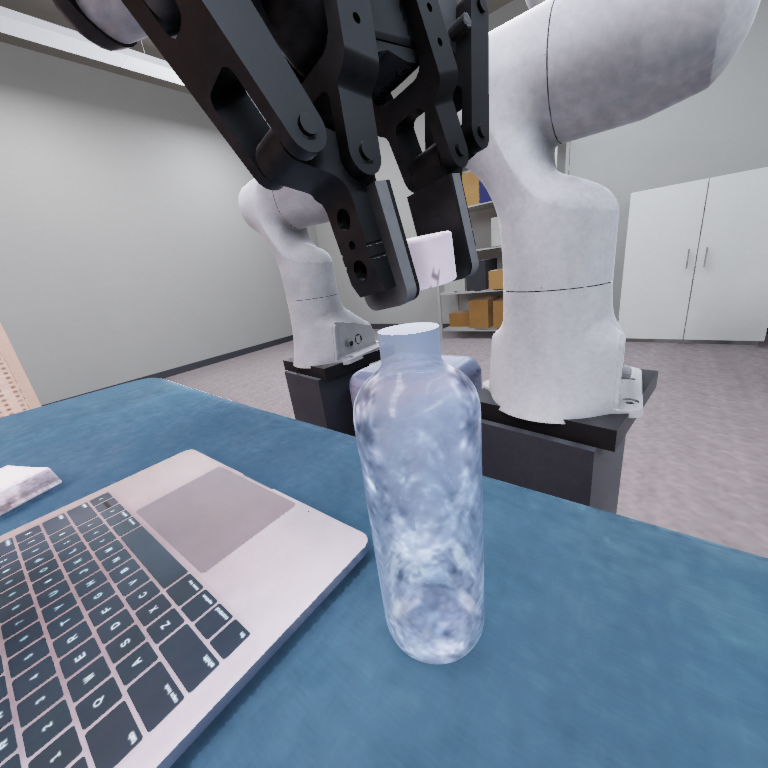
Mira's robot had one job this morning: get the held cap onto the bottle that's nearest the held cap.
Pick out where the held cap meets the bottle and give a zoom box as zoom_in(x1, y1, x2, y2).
zoom_in(350, 200, 500, 350)
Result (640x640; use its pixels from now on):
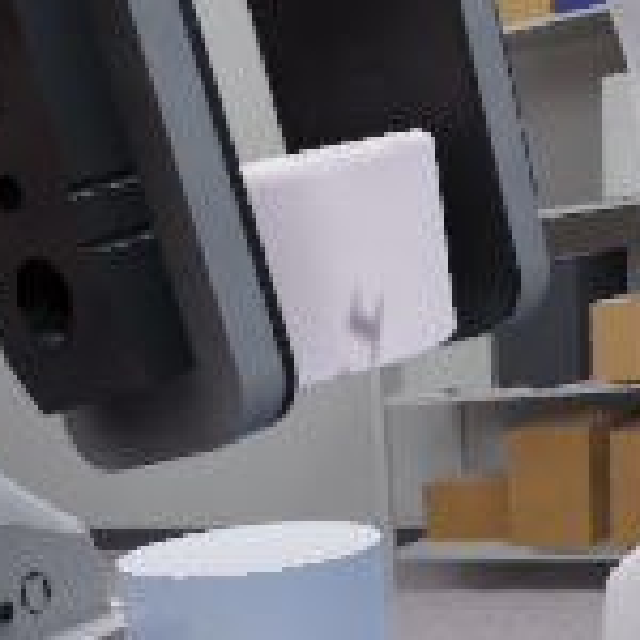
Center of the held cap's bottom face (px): (282, 363)
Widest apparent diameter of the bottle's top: 264 px
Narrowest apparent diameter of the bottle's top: 47 px
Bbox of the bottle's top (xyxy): [119, 521, 382, 578]
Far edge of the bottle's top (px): (248, 525)
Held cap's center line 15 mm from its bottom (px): (255, 194)
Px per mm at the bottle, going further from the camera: 1.8
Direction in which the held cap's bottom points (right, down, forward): [0.20, 0.90, 0.39]
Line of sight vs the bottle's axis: 79.8 degrees
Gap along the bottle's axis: 17.0 mm
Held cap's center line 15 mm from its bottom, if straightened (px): (266, 192)
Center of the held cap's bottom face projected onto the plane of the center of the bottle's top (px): (298, 542)

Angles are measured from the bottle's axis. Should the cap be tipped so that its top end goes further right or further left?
right

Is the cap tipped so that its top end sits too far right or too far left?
left

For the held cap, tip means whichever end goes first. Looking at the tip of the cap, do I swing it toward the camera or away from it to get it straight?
Toward

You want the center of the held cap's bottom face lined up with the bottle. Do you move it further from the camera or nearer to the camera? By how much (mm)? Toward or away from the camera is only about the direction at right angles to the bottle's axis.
Hard to tell from this view: probably between 3.0 mm nearer and 8.0 mm further. I'd look again from closer, or from another side.

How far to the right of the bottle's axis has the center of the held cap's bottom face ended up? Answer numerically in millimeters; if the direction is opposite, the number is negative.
+4.8

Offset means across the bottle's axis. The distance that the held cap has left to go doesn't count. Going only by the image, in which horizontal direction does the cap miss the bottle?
Rightward
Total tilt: 6.2 degrees
